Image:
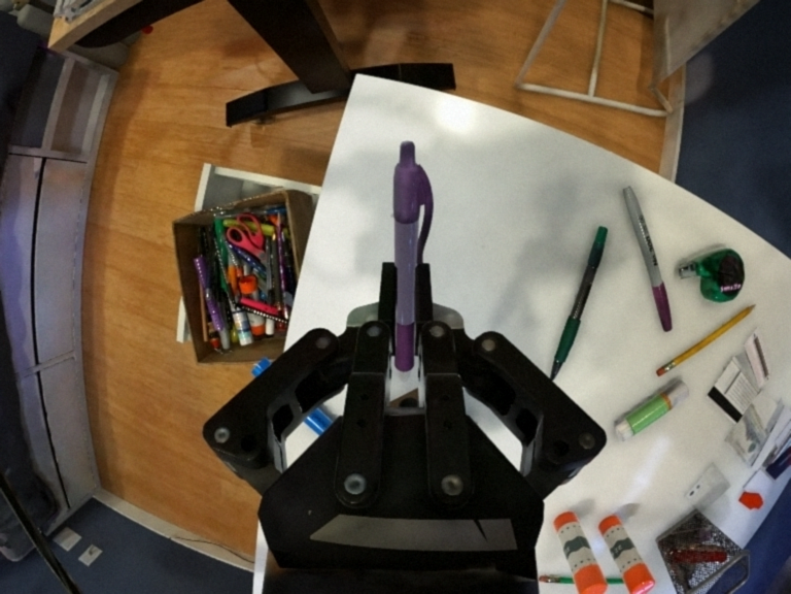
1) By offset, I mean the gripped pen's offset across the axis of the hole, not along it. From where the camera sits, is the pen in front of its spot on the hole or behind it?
in front
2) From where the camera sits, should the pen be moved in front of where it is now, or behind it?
behind
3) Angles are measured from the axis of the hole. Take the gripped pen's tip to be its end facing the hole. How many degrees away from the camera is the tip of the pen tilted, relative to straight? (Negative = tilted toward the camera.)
8°
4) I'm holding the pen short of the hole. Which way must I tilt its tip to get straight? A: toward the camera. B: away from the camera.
A
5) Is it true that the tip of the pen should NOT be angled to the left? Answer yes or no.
yes
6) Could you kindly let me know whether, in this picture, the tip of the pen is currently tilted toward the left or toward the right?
The tip is tilted toward the left.
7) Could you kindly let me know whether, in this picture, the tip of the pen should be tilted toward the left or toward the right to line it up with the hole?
The tip should be tilted toward the right.
